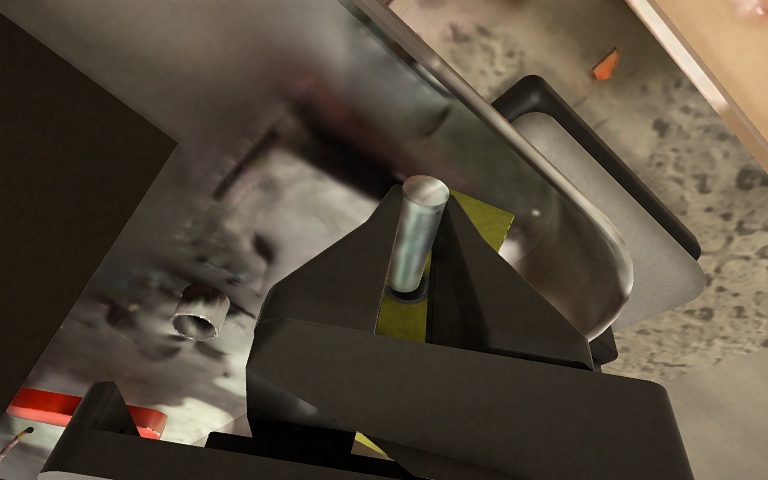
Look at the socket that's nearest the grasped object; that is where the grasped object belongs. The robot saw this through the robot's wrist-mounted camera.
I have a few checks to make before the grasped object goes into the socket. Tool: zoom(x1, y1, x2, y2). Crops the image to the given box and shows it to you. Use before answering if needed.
zoom(310, 170, 450, 310)
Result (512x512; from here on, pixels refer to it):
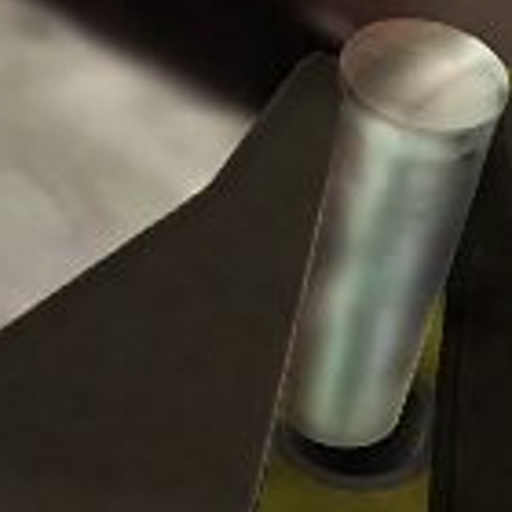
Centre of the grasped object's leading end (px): (337, 401)
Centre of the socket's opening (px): (352, 416)
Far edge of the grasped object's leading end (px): (349, 356)
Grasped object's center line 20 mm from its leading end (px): (377, 253)
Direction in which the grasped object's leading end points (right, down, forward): [-0.15, 0.70, 0.70]
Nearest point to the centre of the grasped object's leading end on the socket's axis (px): (356, 402)
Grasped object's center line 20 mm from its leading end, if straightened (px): (375, 256)

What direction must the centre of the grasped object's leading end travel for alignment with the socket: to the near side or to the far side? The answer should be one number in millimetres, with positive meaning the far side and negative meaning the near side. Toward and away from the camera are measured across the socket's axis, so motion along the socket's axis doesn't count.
0.5

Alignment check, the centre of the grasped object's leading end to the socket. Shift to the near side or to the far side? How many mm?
Far side, 0.5 mm

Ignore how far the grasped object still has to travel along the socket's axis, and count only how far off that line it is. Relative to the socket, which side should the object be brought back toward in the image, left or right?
Right
